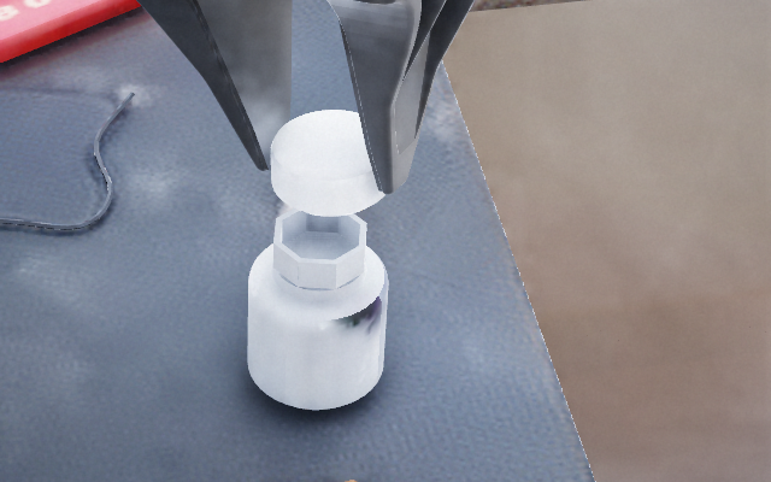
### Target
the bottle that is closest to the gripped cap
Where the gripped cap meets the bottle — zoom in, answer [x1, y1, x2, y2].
[230, 100, 430, 300]
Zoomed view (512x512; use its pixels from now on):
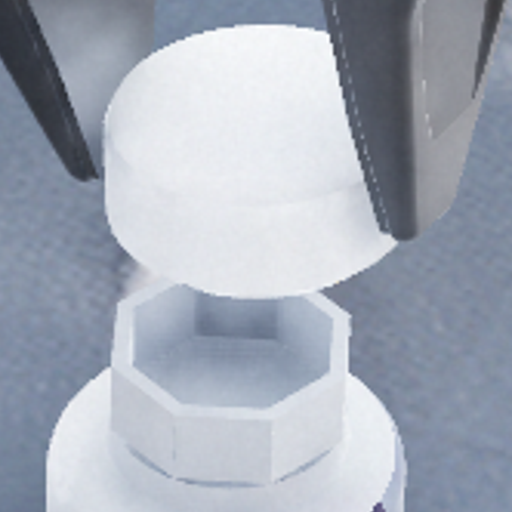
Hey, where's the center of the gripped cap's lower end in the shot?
(261, 213)
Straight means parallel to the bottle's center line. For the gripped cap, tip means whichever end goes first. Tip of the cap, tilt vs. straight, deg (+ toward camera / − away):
3°
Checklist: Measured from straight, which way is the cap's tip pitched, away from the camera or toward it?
The tip is pitched 3° toward the camera.
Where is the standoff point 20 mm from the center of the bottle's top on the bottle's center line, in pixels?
(234, 164)
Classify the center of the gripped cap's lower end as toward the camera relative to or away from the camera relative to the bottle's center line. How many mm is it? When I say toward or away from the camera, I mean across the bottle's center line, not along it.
Away, 4.6 mm
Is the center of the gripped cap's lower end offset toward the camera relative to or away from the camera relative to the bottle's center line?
Away
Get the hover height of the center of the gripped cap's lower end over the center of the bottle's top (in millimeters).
10.7 mm
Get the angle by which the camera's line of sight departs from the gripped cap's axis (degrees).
53 deg
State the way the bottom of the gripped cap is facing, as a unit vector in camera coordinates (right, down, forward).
[0.01, 0.78, 0.62]
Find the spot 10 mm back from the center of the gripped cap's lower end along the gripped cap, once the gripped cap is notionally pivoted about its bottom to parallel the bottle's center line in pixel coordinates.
(264, 124)
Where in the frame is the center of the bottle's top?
(230, 340)
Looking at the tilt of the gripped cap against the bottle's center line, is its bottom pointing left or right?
Right
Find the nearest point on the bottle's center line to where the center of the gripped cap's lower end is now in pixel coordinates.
(232, 247)
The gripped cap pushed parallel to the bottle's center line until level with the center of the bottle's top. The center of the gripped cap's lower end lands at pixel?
(259, 306)
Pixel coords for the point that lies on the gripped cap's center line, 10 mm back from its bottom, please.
(258, 120)
